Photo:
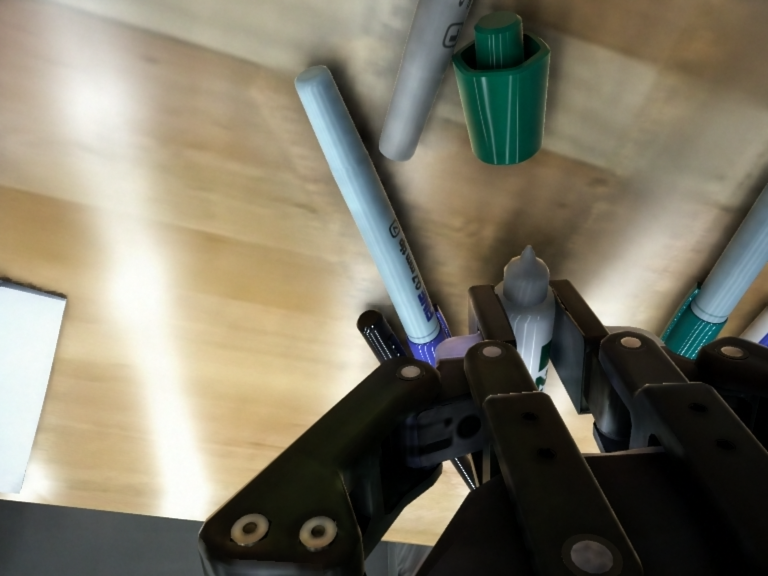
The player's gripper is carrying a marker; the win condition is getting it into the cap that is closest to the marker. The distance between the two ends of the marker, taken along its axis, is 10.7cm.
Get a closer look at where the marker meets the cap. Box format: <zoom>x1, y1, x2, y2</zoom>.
<zoom>300, 50, 640, 390</zoom>
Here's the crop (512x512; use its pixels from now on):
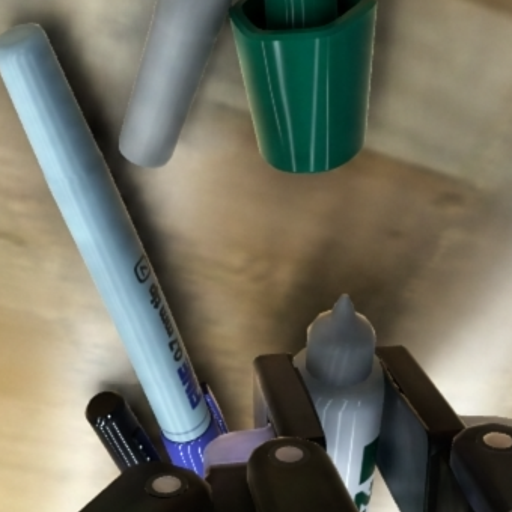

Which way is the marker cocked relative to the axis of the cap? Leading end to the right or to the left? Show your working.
Leading end at [345, 295]
30 mm back along its center line: [330, 428]
If it were straight, that would be at [348, 407]
The difference has a component of 19.4 px to the left
At about 5.32 px/mm, that's 19.4 / 5.32 = 3.6 mm
Its rear end leans asin(3.6 / 30) = 7° that way, so its leading end points to the right
So: Right

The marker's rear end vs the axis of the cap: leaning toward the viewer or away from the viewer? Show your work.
Leading end at [345, 295]
30 mm back along its center line: [330, 428]
If it were straight, that would be at [348, 407]
The difference has a component of 22.5 px toward the viewer
At about 4.01 px/mm, that's 22.5 / 4.01 = 5.6 mm
Its rear end leans asin(5.6 / 30) = 11° that way, so its leading end points away from the viewer
So: Toward

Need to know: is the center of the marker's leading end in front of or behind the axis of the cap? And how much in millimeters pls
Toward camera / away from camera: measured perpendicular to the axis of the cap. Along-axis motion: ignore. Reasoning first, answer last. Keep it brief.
Leading end at [345, 295], cap at [311, 143]
Gap along the axis ≈ 29.1 mm
Pushed straight in, it lands at [340, 149]
Its miss has a component of 9.0 px toward the viewer
Scale that way ≈ 3.8 px/mm
Offset = 9.0 / 3.8 = 2.4 mm
So: In front, 2.4 mm

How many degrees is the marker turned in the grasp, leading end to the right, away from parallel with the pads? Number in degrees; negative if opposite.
1

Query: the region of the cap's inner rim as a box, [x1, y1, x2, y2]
[264, 118, 359, 171]

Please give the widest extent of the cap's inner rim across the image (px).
96 px

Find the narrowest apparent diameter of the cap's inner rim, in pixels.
52 px

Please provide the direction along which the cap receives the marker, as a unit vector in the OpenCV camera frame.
[-0.20, -0.68, -0.70]

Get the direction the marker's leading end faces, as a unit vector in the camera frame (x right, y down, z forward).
[-0.06, -0.81, -0.59]

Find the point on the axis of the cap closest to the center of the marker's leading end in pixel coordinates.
[320, 287]
